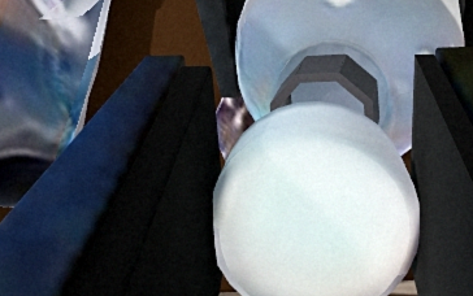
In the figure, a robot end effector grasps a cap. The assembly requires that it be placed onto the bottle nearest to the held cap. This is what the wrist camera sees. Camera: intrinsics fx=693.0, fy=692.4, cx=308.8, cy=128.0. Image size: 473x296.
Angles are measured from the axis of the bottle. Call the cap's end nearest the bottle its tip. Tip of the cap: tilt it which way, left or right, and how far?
5° to the right
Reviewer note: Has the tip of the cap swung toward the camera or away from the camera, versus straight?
The tip has swung 13° away from the camera.
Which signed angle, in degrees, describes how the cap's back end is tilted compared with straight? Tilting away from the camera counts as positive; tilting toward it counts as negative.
-13°
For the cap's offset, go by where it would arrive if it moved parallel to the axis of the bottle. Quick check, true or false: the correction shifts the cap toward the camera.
False
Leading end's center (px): (314, 192)
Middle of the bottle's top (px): (322, 123)
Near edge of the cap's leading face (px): (342, 105)
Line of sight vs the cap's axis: 18 deg
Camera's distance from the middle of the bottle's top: 10.7 cm
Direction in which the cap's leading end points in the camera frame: [0.01, -0.23, 0.97]
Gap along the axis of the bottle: 26.5 mm
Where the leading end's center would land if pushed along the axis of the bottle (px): (340, 108)
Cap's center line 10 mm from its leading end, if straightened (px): (300, 238)
